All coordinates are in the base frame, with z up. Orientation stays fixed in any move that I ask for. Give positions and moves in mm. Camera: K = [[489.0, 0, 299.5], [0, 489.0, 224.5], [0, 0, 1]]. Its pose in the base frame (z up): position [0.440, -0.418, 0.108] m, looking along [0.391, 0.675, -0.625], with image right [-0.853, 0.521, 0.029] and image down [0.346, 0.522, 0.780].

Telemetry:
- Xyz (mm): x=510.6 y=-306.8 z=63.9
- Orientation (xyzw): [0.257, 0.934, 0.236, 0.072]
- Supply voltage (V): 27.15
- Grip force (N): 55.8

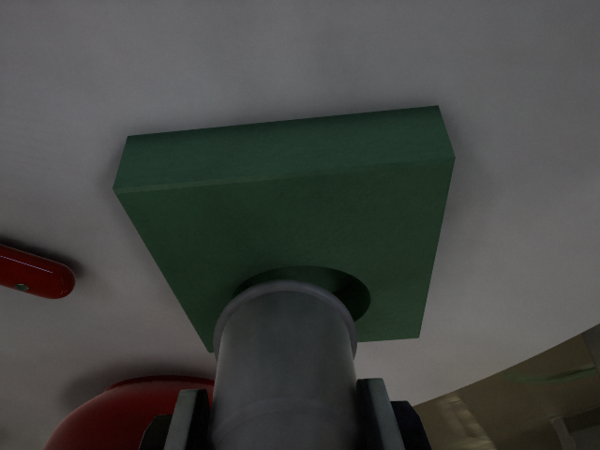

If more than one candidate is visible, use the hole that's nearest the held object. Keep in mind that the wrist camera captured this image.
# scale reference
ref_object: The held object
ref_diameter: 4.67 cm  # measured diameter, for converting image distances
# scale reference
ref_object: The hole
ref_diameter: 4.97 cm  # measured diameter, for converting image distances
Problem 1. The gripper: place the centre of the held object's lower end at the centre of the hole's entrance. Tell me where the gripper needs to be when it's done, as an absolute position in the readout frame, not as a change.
x=508.2 y=-300.3 z=48.6
